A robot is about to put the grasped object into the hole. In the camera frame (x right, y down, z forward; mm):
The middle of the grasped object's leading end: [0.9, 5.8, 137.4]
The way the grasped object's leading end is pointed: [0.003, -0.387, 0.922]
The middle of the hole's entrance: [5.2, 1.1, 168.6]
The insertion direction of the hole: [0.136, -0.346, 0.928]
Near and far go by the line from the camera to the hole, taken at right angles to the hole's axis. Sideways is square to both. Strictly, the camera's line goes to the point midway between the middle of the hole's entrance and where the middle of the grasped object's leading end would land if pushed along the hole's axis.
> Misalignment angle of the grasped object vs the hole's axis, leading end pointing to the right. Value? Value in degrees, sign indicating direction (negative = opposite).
-8
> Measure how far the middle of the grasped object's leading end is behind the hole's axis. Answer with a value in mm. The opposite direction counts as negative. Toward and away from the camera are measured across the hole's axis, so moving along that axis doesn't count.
-6.3
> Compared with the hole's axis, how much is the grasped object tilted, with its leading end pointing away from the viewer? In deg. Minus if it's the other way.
0
